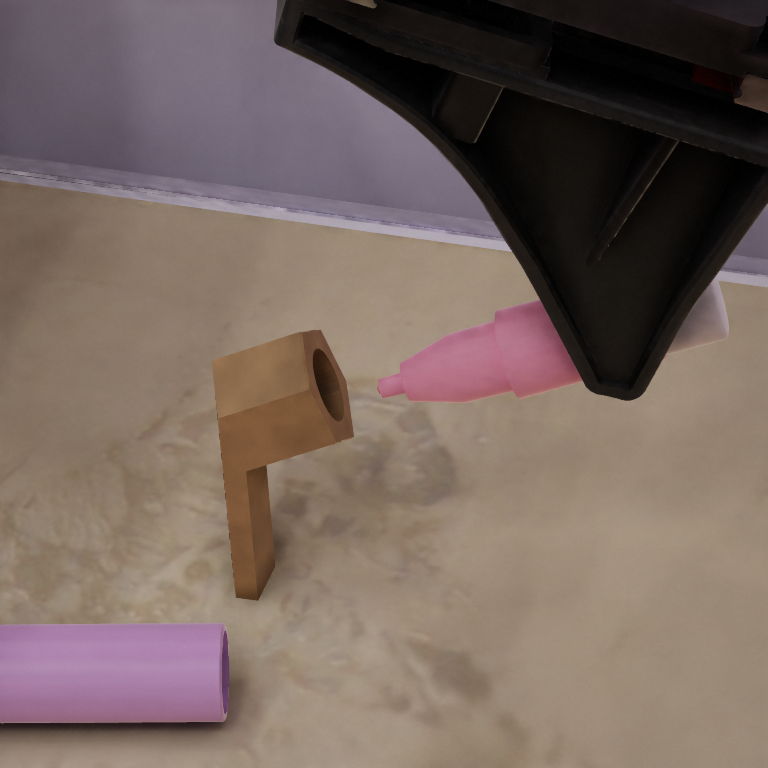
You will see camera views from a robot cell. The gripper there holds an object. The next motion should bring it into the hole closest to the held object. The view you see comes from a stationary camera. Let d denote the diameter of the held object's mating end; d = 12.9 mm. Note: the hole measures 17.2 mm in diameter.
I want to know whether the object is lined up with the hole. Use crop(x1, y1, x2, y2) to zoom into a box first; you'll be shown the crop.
crop(210, 210, 580, 580)
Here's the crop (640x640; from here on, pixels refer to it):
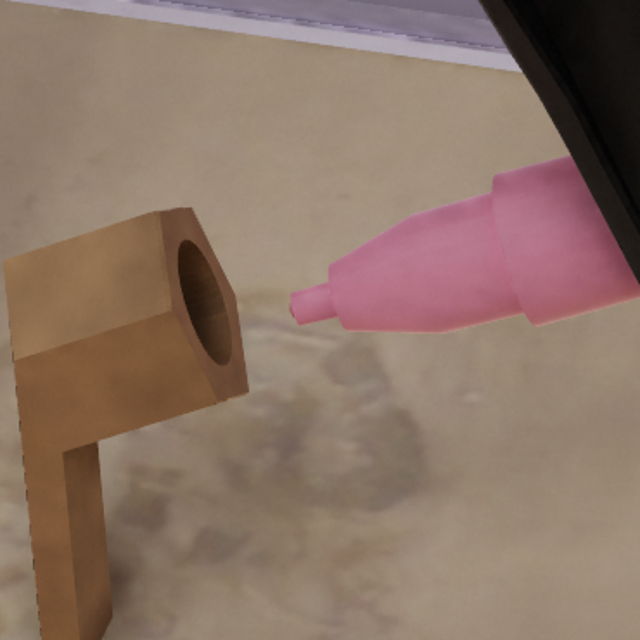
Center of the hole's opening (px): (204, 302)
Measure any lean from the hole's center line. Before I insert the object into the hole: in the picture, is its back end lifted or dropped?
Dropped
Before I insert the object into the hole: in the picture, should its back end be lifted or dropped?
Lifted
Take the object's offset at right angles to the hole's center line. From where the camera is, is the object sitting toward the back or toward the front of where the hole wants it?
front
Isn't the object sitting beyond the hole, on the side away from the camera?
No
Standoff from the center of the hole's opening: 10.8 mm
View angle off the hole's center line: 73°
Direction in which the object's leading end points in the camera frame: [-0.94, 0.25, 0.24]
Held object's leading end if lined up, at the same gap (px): (281, 278)
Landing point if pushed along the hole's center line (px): (212, 335)
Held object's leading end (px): (289, 311)
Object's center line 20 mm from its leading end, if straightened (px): (433, 265)
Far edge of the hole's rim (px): (222, 297)
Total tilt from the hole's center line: 3°
